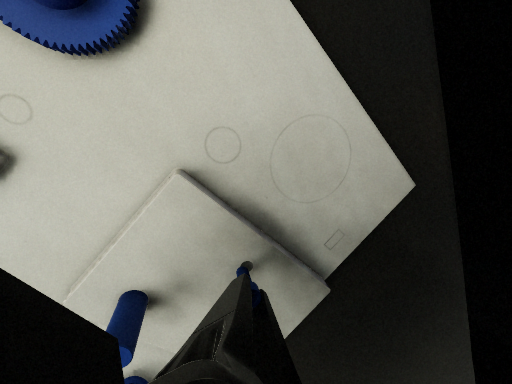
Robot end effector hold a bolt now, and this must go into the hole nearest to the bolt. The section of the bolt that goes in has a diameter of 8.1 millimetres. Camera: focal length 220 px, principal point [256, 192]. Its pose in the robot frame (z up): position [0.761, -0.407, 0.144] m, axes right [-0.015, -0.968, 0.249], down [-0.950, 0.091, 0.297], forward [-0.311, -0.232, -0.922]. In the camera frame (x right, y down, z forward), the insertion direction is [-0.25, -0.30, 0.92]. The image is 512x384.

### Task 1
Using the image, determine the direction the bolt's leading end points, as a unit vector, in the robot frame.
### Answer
[-0.10, -0.03, -0.99]
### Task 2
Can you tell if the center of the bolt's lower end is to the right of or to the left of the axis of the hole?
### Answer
left
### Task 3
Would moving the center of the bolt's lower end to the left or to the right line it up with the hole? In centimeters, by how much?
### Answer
right, 0.39 cm
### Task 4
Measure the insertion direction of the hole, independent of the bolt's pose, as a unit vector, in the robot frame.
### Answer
[0.00, 0.00, -1.00]
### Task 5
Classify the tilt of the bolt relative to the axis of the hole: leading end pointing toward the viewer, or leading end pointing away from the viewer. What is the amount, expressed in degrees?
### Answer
Can't tell exactly from this view: probably between 18.0 degrees toward and 13.0 degrees away. A closer look or another angle would help.
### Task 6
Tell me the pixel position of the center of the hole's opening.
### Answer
[246, 266]
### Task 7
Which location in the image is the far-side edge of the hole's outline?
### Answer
[248, 272]
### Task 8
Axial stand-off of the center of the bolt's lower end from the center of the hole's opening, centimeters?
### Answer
0.21 cm
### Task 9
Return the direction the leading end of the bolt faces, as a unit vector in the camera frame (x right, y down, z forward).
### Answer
[-0.22, -0.20, 0.95]
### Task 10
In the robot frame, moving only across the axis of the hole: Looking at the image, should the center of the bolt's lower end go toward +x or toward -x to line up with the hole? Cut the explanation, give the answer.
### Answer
+x
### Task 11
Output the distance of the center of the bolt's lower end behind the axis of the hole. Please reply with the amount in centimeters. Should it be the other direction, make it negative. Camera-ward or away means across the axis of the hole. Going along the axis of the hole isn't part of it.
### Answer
0.04
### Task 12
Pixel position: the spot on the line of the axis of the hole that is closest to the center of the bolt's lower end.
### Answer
[247, 268]
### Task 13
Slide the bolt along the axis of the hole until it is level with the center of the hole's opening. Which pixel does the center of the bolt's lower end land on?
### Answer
[241, 269]
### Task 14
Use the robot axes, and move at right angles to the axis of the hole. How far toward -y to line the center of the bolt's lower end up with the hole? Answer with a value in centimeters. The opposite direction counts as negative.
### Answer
0.37
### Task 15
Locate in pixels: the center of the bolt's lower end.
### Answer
[242, 271]
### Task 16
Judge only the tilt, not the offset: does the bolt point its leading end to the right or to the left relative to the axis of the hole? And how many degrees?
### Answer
Unclear from this view: probably between 23.0 degrees left and 8.0 degrees right. I'd look again from closer, or from another side.
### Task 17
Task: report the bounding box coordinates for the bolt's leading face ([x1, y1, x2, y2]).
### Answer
[236, 265, 247, 276]
